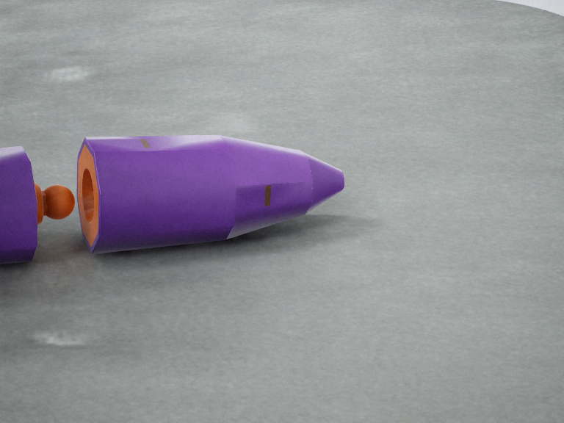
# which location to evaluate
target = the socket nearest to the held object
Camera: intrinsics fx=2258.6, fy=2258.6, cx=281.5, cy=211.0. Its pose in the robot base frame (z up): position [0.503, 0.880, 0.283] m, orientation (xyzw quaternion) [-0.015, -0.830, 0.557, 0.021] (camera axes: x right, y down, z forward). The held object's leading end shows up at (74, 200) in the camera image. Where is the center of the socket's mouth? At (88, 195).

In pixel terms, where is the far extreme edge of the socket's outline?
(83, 195)
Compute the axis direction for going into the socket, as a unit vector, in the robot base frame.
[-0.97, -0.24, -0.02]
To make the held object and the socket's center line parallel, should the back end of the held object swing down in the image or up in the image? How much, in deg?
0°
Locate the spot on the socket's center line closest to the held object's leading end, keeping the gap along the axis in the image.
(74, 196)
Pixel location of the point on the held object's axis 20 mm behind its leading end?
(11, 205)
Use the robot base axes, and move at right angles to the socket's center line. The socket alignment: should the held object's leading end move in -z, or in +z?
+z
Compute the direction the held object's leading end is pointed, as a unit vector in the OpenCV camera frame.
[0.96, -0.08, 0.28]
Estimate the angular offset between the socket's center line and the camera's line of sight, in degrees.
79°
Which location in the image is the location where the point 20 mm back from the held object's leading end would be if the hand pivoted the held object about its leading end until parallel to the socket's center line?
(11, 205)
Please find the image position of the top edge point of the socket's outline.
(86, 168)
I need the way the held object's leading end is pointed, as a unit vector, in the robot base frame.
[-0.97, -0.24, -0.02]
